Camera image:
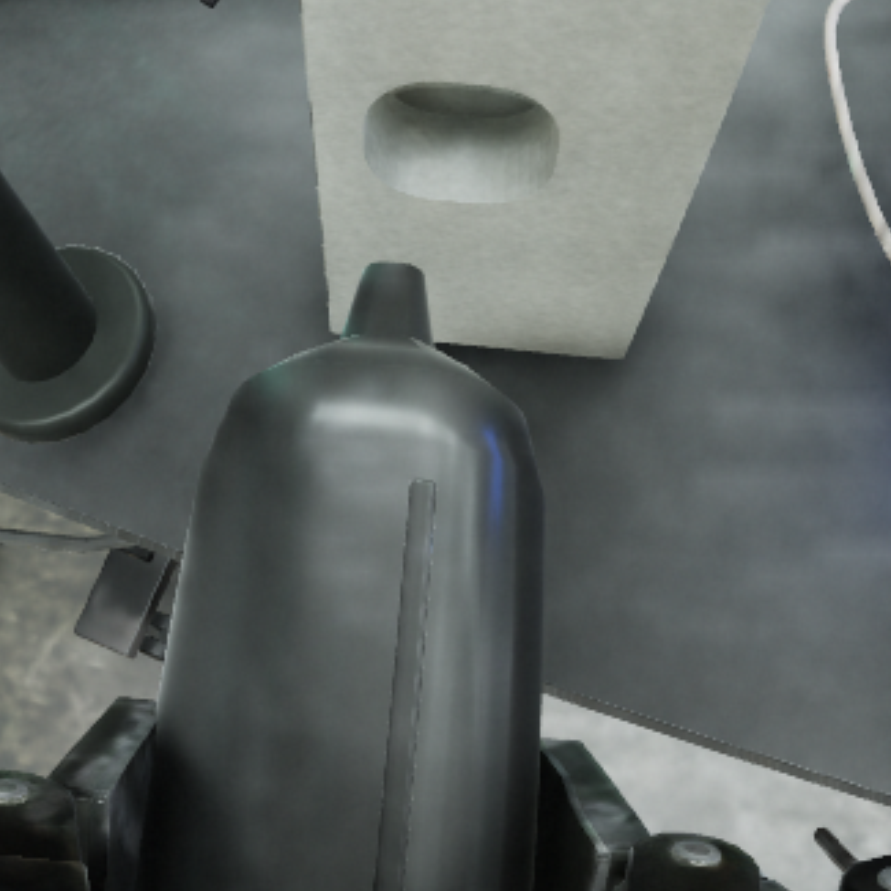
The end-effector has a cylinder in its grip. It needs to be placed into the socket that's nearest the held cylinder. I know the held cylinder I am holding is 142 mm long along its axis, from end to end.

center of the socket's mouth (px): [460, 146]
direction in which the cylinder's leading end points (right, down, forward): [0.09, -0.91, 0.39]
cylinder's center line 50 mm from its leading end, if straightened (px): [356, 605]
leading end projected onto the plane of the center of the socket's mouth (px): [410, 132]
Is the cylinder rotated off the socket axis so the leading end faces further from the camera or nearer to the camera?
further
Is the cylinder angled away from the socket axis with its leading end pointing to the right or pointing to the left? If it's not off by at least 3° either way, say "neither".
neither
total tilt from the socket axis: 3°
